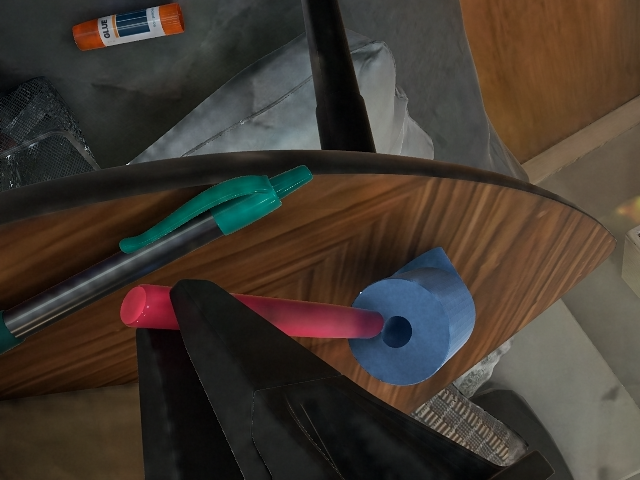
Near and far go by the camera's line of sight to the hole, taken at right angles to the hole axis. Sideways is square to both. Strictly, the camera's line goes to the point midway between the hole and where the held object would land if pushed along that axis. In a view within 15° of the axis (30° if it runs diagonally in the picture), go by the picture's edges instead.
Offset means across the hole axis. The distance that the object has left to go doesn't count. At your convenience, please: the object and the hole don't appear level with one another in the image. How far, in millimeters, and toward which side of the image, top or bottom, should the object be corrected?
Toward the bottom, 5.5 mm

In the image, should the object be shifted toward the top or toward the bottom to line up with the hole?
Toward the bottom

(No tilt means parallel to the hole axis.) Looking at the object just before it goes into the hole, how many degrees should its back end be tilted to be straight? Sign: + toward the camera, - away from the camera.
+6°

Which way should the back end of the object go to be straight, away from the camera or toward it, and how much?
Toward the camera, 6 degrees.

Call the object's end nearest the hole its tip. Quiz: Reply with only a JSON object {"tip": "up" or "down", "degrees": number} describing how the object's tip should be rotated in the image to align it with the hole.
{"tip": "up", "degrees": 16}

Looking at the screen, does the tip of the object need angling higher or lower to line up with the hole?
Higher

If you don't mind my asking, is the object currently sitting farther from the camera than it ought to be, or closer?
farther

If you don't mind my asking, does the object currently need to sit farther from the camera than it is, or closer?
closer
